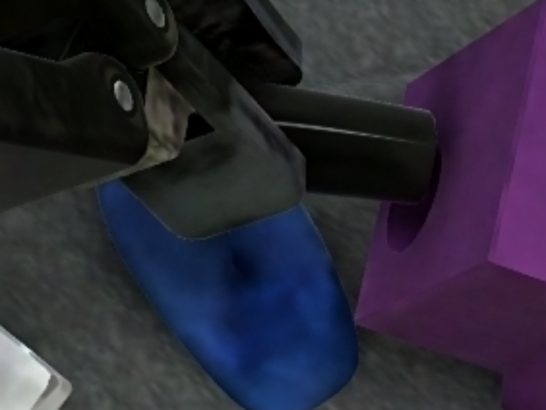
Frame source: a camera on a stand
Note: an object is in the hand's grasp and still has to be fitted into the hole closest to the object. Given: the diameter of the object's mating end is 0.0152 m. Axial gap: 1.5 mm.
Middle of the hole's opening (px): [413, 196]
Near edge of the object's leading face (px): [434, 162]
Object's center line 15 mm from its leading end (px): [326, 144]
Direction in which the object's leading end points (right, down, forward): [0.97, 0.12, 0.23]
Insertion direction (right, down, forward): [0.89, 0.30, 0.34]
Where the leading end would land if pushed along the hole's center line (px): [432, 161]
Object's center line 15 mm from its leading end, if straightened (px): [333, 125]

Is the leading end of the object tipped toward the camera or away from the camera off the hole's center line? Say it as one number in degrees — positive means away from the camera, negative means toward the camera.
-5

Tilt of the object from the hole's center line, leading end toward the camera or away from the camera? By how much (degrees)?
5° toward

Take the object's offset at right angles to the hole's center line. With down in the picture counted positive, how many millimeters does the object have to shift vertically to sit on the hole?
6 mm

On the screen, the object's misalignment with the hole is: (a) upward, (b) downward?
(a) upward

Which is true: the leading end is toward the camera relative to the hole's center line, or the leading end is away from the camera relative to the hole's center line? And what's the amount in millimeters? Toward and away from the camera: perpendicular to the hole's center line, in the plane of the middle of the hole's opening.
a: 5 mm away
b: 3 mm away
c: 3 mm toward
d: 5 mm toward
c

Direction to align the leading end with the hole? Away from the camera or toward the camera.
Away

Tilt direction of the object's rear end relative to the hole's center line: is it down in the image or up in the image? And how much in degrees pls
11° down
